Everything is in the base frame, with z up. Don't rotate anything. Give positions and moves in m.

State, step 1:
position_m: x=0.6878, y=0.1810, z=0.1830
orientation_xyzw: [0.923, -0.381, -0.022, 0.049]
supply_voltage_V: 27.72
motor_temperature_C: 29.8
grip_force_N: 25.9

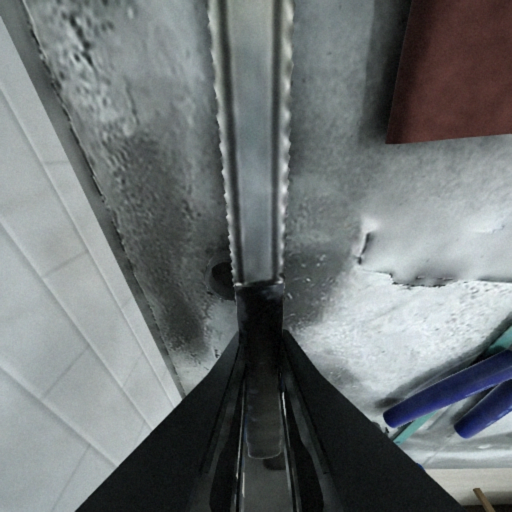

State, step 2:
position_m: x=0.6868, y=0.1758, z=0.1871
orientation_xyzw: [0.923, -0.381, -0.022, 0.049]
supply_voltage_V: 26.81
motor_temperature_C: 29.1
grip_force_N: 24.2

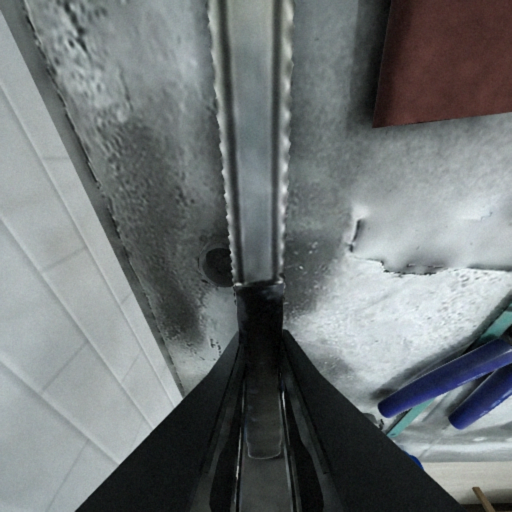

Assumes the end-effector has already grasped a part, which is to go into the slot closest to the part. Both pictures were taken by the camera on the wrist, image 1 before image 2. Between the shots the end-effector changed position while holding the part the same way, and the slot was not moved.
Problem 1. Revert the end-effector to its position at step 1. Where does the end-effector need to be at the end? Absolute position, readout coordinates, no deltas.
x=0.6878, y=0.1810, z=0.1830

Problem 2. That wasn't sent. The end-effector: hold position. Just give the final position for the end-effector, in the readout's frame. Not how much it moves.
x=0.6868, y=0.1758, z=0.1871
